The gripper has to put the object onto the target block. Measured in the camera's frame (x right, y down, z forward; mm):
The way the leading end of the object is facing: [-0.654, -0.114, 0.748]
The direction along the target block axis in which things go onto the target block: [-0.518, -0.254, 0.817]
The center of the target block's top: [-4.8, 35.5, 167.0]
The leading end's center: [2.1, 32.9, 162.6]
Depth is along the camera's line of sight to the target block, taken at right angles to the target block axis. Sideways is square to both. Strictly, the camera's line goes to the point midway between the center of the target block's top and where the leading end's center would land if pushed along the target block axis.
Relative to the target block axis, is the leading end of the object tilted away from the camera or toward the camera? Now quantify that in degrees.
Toward, 2°
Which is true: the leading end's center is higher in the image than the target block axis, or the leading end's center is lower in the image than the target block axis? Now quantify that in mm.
Higher, 5.5 mm
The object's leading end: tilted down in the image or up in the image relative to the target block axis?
Down
